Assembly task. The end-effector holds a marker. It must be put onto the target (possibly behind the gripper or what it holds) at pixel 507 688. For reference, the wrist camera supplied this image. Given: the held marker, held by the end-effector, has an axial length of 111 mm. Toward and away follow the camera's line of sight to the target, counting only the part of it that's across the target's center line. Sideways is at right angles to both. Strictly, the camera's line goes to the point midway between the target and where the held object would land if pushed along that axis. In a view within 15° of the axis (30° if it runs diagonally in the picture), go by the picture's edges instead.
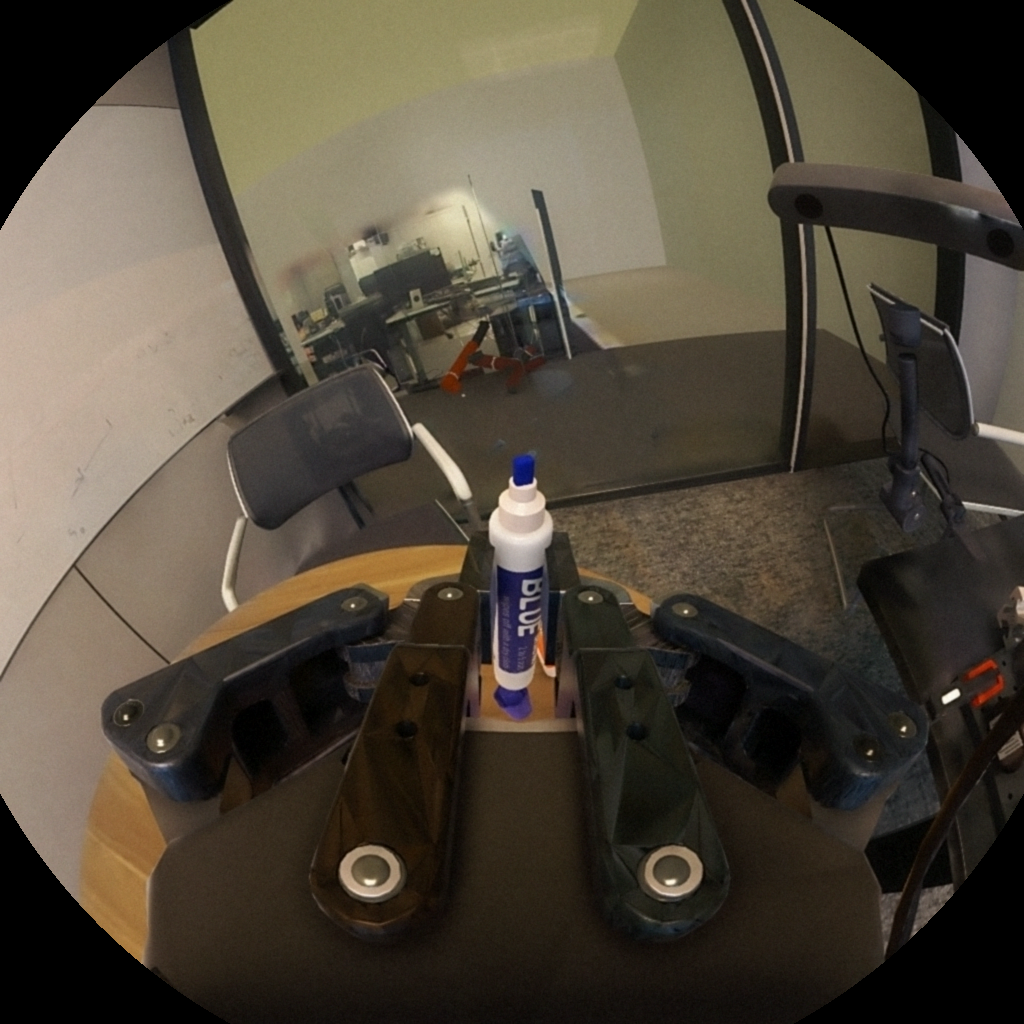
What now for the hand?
Swing the marker's rear end 13° to the left and 10° away from the viewer, pivoting on its leading end. Shift the marker 6.5 mm to the left and 18.6 mm away from the viewer. Then guide it straight on.
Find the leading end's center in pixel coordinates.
(514, 673)
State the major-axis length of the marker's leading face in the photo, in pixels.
39
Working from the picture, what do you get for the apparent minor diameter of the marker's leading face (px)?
34
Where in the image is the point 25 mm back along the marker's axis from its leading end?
(515, 645)
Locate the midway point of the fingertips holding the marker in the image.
(519, 562)
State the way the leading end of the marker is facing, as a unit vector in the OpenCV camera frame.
[-0.02, 0.75, 0.66]
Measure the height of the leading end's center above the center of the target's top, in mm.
40.9
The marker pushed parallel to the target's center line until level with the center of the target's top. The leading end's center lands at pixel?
(533, 708)
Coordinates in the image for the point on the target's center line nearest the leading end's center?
(484, 651)
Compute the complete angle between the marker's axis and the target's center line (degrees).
16
